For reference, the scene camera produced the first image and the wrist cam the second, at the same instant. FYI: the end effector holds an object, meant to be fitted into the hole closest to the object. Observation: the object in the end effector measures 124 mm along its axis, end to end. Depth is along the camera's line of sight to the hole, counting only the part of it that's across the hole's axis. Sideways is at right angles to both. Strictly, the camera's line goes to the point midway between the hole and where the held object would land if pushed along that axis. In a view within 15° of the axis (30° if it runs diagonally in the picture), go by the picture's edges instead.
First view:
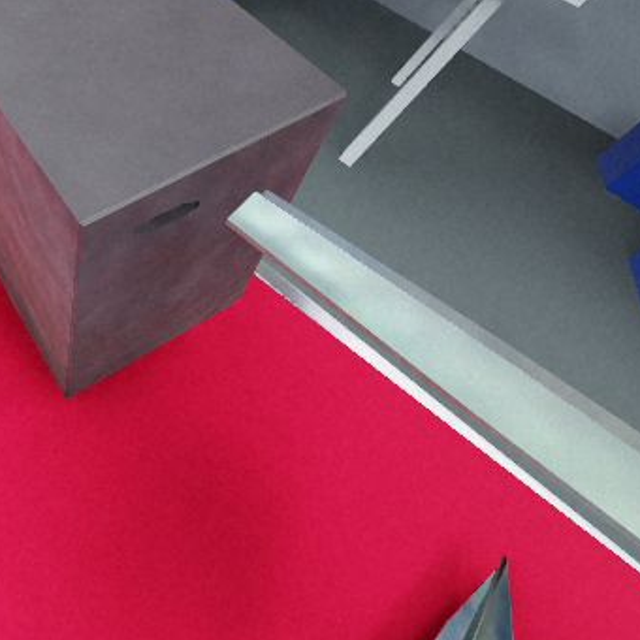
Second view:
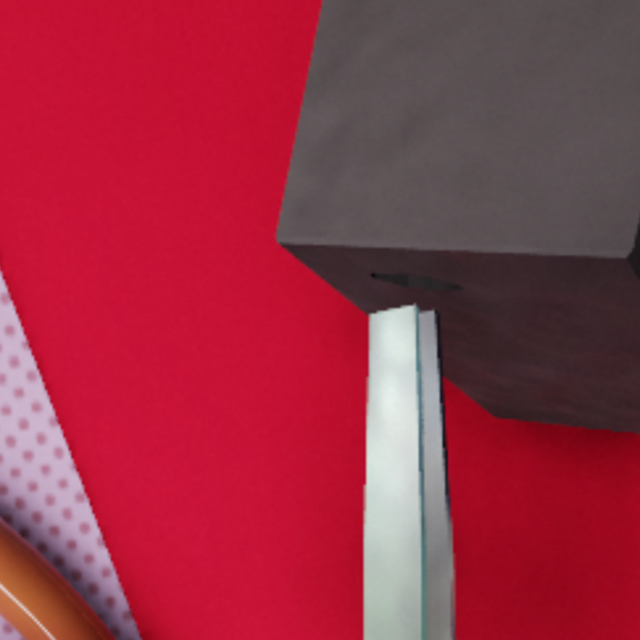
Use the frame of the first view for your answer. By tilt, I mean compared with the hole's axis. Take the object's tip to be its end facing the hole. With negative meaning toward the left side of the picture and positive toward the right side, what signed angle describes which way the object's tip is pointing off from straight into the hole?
-13°

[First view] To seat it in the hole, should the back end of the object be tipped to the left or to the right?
left

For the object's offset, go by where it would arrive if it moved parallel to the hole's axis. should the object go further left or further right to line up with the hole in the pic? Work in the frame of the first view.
further left

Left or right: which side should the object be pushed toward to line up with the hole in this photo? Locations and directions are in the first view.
left

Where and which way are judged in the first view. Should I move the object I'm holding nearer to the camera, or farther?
I should move it farther.

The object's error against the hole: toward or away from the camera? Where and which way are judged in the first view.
Toward
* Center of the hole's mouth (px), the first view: [167, 217]
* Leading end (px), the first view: [244, 204]
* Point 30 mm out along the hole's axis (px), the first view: [370, 467]
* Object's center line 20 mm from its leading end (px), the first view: [435, 341]
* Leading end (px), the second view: [404, 311]
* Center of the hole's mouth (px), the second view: [416, 281]
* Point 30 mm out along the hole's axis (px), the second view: [357, 561]
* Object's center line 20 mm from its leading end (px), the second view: [407, 513]
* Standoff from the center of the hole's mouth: 6.0 mm
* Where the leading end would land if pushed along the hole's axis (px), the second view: [417, 249]
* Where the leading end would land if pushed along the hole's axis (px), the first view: [207, 165]

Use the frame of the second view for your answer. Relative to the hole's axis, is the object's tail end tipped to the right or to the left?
Right

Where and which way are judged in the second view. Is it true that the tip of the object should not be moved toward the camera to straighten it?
No

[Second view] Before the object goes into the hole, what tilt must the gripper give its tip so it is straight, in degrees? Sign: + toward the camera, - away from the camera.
+8°
